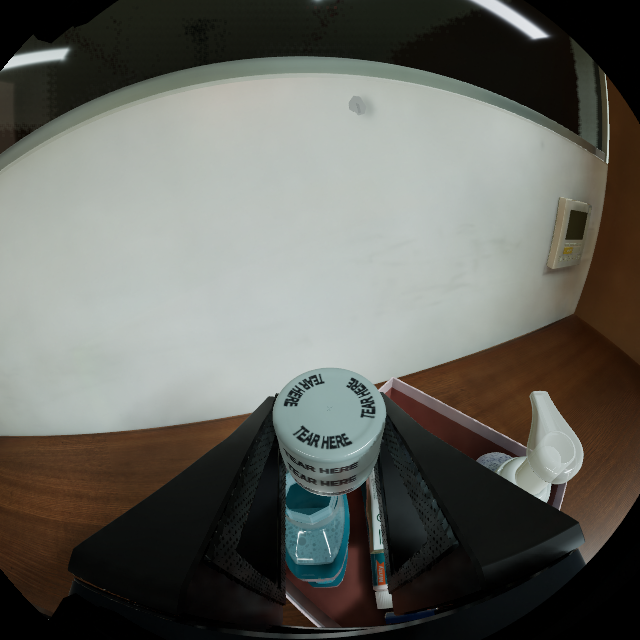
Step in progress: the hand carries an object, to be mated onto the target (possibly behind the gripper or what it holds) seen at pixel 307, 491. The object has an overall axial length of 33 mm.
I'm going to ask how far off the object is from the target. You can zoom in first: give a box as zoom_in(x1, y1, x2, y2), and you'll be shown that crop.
zoom_in(230, 350, 420, 540)
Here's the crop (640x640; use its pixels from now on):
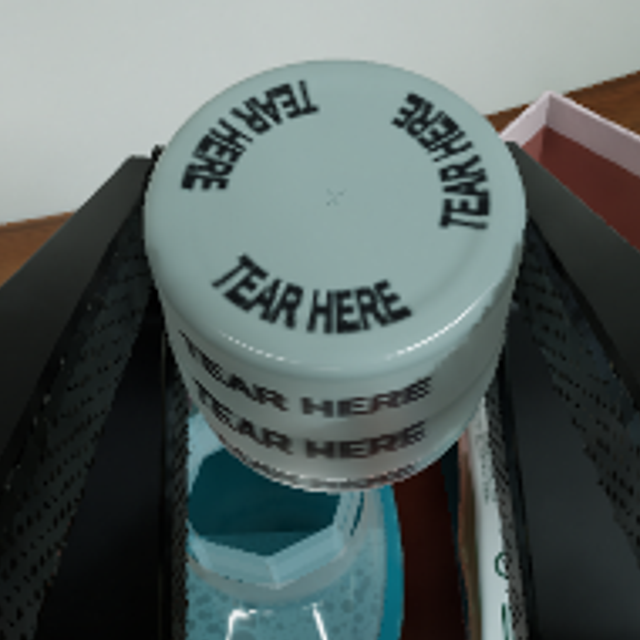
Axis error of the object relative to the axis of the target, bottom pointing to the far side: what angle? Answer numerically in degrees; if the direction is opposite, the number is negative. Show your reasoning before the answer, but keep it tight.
If it were straight, the object would be seen about 29° from end-on
It's seen about 24° from end-on
Its top leans 29 - 24 = 5° to the near side, so its bottom points to the far side
So: +5
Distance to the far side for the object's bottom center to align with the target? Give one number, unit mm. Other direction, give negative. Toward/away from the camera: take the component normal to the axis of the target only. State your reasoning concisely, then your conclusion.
Bottom at (338, 357), target at (259, 476)
Gap along the axis ≈ 28.5 mm
Pushed straight on, it lands at (345, 458)
Its miss has a component of 4.4 px to the far side
Scale that way ≈ 6.7 px/mm
Offset = 4.4 / 6.7 = 0.7 mm
So: -0.7
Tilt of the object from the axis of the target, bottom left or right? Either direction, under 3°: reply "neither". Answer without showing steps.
neither
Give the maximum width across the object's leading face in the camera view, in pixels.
296
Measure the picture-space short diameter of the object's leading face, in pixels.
260
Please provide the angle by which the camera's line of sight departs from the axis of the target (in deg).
23
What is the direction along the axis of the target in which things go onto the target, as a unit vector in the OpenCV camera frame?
[0.06, 0.84, 0.54]
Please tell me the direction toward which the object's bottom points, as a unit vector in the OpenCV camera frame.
[0.04, 0.78, 0.62]
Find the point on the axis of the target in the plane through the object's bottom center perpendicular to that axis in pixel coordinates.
(233, 377)
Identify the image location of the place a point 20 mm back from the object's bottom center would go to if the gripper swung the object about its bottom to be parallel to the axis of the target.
(331, 251)
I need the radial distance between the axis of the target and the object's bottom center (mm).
11.5
